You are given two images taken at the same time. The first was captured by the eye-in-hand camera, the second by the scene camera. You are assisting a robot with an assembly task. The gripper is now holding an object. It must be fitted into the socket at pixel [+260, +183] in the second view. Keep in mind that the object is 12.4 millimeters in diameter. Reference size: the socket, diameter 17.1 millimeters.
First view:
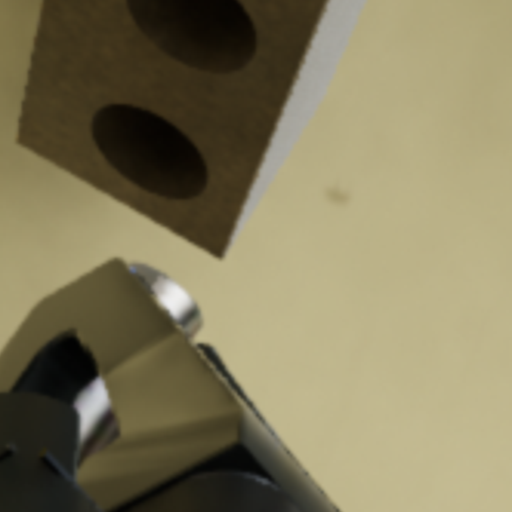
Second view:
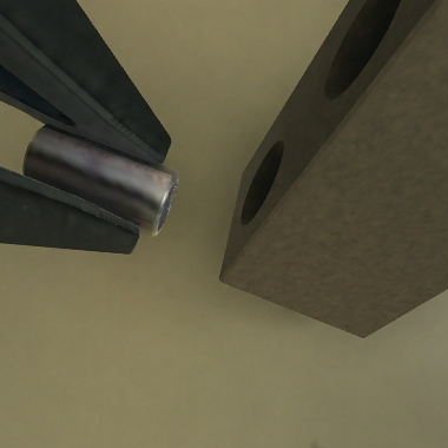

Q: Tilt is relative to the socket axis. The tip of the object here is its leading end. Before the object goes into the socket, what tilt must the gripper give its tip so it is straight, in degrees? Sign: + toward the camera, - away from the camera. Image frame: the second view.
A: -9°
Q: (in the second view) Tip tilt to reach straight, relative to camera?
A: 9° away from the camera.
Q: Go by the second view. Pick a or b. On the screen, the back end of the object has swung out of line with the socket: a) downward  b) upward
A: a
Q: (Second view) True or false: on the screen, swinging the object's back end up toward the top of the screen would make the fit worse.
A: False
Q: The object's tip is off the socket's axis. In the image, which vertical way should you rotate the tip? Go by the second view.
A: Down
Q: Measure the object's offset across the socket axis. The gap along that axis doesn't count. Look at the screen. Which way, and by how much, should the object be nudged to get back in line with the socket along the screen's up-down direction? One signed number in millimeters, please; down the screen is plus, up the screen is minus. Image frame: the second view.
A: -10 mm
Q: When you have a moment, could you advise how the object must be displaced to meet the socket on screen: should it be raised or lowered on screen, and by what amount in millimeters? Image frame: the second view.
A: Raised, 10 mm
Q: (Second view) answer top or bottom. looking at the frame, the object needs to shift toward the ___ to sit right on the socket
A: top
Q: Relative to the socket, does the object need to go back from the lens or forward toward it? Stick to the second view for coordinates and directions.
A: Back from the lens, 6 mm.
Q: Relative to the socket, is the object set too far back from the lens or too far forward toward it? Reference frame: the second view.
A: Too far forward toward the lens, 6 mm.
